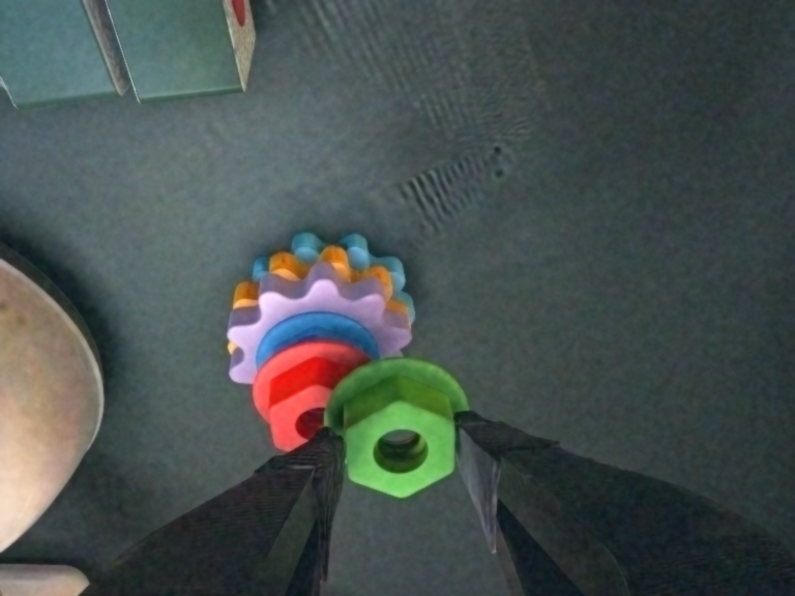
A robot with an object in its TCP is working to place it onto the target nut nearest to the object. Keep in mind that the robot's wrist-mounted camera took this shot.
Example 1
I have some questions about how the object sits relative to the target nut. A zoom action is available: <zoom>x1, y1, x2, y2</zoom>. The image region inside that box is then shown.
<zoom>120, 126, 590, 596</zoom>
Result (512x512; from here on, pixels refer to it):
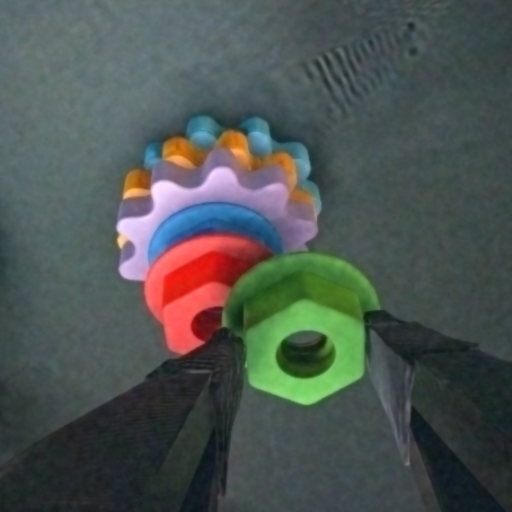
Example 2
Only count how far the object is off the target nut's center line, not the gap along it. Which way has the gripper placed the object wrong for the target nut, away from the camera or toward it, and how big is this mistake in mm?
Toward the camera, 6.1 mm.
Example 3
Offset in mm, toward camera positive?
6.1 mm
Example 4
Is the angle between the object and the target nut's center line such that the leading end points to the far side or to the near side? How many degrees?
11° to the far side
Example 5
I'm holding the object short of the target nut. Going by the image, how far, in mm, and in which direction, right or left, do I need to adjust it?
18.7 mm, left
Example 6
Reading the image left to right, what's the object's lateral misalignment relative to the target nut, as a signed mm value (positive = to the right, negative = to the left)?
+18.7 mm
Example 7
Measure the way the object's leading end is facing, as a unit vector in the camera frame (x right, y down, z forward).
[-0.08, -0.44, 0.90]
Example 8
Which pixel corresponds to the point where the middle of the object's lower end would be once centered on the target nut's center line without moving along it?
(218,342)
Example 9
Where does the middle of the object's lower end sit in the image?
(301,316)
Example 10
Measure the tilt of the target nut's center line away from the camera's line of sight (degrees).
48
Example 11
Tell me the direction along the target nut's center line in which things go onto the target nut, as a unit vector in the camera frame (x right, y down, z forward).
[-0.10, -0.60, 0.79]
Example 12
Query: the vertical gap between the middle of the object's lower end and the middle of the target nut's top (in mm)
4.7
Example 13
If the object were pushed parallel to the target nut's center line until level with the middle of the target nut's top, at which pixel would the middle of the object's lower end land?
(298,301)
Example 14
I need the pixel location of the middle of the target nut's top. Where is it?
(217,326)
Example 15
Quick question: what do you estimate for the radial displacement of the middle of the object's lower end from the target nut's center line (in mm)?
19.7
